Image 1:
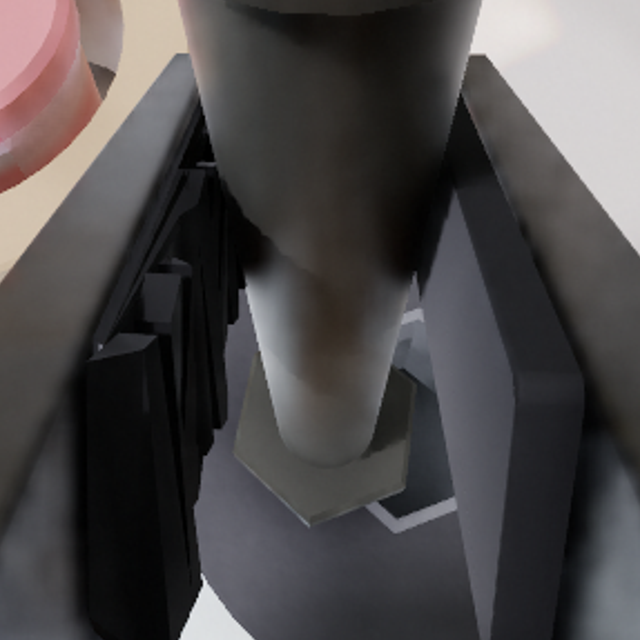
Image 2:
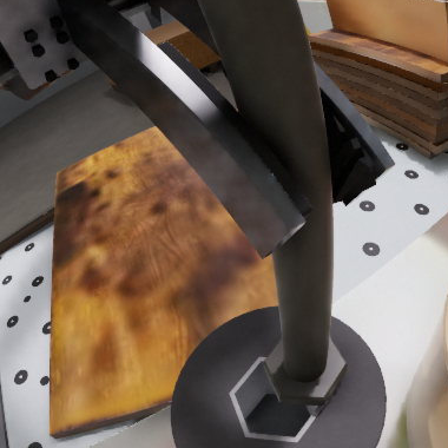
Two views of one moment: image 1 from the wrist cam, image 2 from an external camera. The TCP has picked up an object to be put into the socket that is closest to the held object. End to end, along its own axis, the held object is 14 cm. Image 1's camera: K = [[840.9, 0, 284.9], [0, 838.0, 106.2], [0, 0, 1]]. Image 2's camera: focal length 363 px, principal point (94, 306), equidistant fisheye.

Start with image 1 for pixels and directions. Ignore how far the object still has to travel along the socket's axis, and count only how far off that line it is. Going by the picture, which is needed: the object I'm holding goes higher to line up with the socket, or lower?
higher
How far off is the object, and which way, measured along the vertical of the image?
2.1 mm toward the bottom
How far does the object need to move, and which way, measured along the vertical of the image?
2.1 mm toward the top
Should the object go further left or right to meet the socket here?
right
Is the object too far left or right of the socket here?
left
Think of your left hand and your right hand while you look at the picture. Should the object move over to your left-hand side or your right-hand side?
It should move over to the right-hand side.
